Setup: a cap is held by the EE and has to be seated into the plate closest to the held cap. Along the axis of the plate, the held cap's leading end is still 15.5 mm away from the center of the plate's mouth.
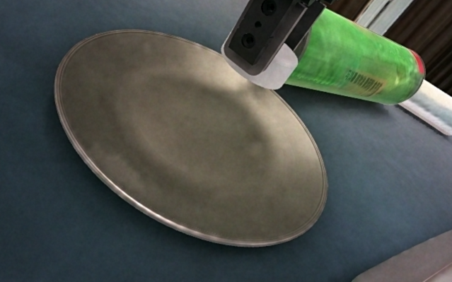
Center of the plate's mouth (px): x=212, y=108
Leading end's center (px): x=251, y=66
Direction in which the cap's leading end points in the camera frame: [-0.48, 0.71, 0.52]
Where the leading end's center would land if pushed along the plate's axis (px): x=238, y=87
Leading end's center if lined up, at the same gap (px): x=227, y=83

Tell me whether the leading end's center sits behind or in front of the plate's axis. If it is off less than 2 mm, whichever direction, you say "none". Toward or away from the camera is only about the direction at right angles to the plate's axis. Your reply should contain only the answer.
Behind

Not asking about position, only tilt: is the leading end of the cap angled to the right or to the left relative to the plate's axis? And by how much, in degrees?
1° left

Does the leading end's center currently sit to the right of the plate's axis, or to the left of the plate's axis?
Right
